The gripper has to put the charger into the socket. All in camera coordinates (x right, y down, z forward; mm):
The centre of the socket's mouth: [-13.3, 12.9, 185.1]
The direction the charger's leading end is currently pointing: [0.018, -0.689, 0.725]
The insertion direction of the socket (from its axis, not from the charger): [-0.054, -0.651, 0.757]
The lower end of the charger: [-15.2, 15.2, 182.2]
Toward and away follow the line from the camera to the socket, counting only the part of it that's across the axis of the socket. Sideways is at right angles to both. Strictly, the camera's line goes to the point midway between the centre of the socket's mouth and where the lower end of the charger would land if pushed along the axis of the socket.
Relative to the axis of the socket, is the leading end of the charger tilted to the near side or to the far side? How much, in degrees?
3.1 degrees to the near side

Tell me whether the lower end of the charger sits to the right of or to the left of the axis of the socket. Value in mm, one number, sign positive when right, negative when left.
-2

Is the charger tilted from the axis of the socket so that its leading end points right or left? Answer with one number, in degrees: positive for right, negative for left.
3.9
